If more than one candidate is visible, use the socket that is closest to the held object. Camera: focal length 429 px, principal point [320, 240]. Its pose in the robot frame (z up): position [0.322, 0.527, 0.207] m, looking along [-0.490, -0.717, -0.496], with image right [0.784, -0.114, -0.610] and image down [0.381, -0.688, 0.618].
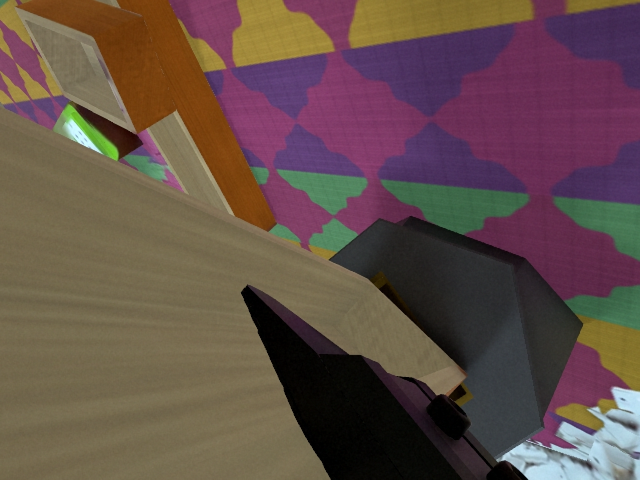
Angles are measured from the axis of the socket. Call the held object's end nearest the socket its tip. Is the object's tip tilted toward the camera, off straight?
No.

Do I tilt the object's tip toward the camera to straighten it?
Yes.

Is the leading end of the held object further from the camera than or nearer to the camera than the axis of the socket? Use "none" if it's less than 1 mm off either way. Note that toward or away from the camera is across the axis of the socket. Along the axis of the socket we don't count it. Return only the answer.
none

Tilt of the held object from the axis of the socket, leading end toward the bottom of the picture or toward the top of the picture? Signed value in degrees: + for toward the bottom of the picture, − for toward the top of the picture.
-1.6

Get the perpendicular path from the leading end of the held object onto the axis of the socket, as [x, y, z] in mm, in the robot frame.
[0.9, -0.8, 1.2]

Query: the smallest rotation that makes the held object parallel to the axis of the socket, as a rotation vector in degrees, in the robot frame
[0, -2, 2]

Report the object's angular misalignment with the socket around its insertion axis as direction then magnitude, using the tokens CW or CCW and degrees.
CCW 10.3

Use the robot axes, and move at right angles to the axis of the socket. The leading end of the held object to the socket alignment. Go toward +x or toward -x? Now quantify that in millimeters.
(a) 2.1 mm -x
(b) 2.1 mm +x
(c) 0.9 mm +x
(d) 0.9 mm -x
c

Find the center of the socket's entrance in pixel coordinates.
[393, 351]

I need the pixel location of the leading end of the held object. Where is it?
[390, 348]

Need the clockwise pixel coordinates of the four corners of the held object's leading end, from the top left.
[367, 278], [468, 374], [417, 427], [324, 325]

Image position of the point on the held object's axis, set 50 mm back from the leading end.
[364, 349]

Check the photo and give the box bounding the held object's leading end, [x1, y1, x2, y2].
[324, 278, 468, 427]

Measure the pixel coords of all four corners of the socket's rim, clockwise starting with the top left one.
[331, 316], [382, 276], [466, 393], [405, 435]

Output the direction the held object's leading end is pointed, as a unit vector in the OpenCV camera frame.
[0.39, 0.22, 0.89]

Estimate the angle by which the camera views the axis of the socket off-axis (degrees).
15.9°

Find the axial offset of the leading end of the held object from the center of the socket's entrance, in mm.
3.6 mm

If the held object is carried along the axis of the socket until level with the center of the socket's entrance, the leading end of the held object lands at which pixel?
[392, 348]

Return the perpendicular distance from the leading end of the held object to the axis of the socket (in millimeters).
1.7 mm
